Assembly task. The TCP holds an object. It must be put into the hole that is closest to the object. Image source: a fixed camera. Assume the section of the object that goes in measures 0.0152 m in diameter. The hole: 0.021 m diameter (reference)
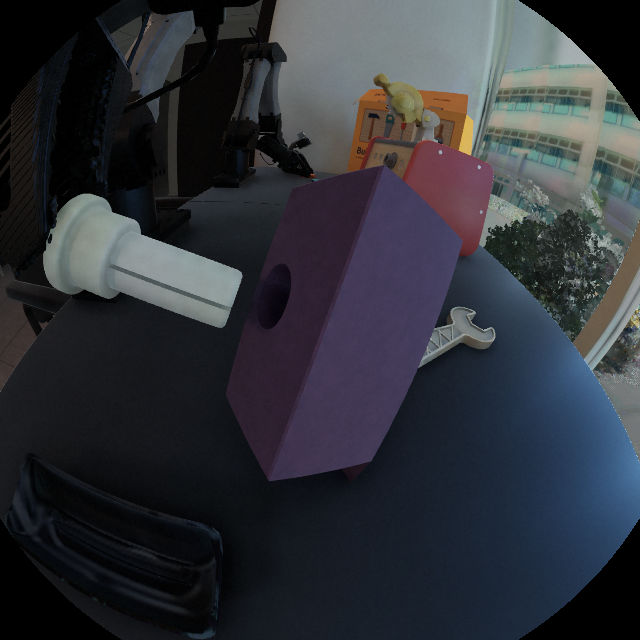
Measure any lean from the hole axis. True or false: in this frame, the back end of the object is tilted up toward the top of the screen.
True
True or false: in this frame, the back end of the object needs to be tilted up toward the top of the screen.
False
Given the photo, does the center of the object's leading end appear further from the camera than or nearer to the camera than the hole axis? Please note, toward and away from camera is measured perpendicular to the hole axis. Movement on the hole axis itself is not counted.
Nearer
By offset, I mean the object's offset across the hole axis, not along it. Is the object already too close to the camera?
Yes
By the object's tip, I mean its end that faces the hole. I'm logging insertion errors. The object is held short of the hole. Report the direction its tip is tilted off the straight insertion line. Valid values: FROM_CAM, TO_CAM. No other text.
TO_CAM
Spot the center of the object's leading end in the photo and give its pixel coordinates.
(233, 300)
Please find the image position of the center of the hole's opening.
(272, 296)
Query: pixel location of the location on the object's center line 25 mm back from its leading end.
(144, 268)
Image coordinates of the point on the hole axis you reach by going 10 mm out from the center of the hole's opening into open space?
(243, 287)
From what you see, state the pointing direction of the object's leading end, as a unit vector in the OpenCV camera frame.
[0.88, 0.32, 0.36]
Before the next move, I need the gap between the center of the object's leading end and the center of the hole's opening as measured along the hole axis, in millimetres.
14.9
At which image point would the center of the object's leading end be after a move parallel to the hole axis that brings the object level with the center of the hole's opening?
(283, 313)
